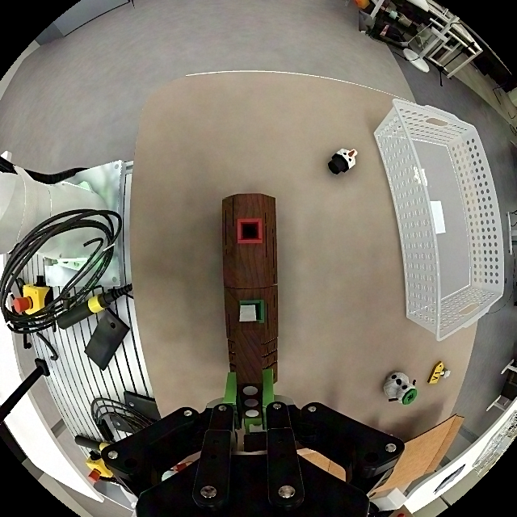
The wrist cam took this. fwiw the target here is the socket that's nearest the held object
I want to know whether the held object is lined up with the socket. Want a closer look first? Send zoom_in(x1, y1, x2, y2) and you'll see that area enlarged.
zoom_in(200, 270, 300, 370)
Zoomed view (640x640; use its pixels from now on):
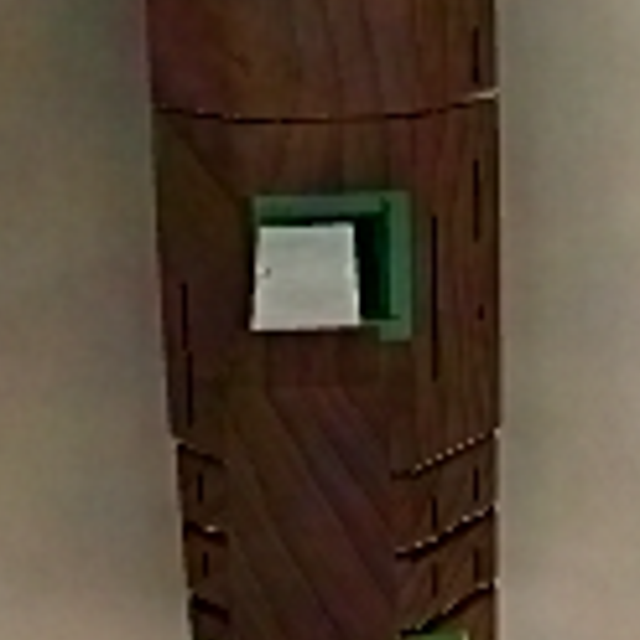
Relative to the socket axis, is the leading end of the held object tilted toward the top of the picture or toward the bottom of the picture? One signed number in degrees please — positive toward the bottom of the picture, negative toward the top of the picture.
-13
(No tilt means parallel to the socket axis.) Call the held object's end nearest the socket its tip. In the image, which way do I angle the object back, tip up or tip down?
Tip down
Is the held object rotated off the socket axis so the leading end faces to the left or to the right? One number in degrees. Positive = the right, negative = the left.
1
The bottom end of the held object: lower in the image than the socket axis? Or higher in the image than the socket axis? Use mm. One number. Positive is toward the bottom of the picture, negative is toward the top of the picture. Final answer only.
-3.5
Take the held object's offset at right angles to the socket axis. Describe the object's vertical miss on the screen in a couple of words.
Too far up
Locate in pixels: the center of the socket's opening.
(332, 269)
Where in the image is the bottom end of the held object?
(308, 254)
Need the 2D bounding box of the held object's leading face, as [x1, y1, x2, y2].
[267, 219, 347, 288]
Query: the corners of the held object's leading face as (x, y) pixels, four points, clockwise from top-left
(267, 221), (345, 219), (347, 285), (271, 288)
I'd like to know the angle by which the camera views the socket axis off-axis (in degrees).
15
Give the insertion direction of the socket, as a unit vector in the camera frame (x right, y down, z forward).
[-0.06, -0.02, 1.00]
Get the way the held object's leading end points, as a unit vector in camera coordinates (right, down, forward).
[-0.04, -0.24, 0.97]
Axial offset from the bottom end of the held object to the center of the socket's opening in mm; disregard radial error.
Unclear from this far: roughly 0 to 16 mm. A closer look would settle it.
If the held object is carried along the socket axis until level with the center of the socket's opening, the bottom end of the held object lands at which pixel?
(307, 244)
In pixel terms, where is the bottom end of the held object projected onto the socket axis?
(334, 279)
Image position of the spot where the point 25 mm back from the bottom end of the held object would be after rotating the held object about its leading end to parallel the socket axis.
(312, 309)
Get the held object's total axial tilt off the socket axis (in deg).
13
